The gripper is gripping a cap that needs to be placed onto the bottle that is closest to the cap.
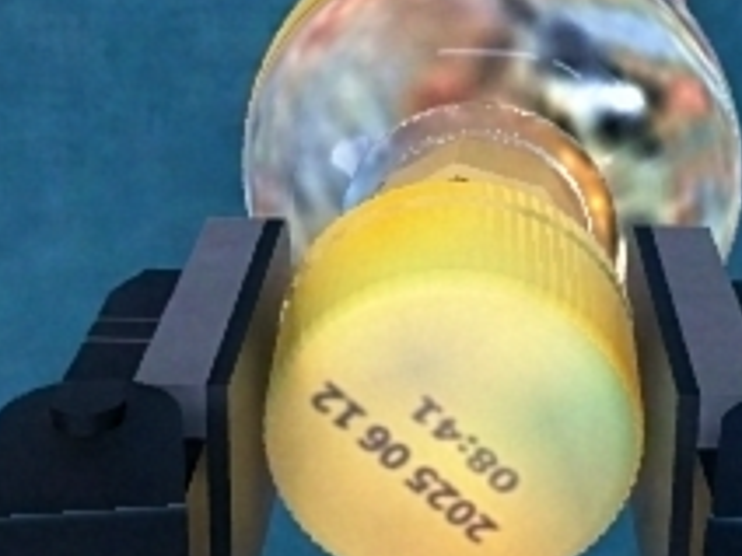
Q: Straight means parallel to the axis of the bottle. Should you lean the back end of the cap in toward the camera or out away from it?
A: toward
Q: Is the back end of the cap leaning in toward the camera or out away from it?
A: away
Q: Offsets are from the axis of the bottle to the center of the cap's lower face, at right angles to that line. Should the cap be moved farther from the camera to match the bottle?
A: Yes
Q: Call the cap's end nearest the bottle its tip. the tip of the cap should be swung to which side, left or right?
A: right
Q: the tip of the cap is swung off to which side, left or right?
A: left
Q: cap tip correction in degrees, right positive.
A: 5
